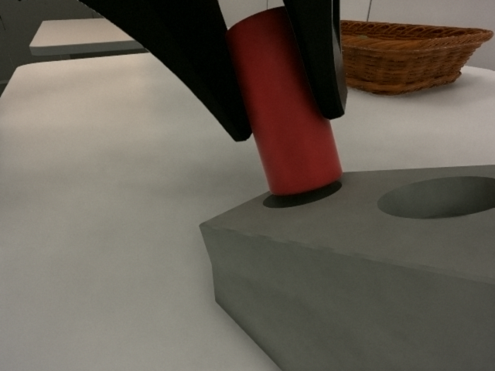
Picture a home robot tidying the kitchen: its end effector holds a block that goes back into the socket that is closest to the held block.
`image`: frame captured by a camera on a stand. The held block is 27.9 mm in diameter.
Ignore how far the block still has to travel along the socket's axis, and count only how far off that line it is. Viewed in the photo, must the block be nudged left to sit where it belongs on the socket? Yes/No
Yes

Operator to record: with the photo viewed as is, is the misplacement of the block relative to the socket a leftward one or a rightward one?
Rightward

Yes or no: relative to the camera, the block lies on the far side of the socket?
Yes

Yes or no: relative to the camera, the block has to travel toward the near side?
Yes
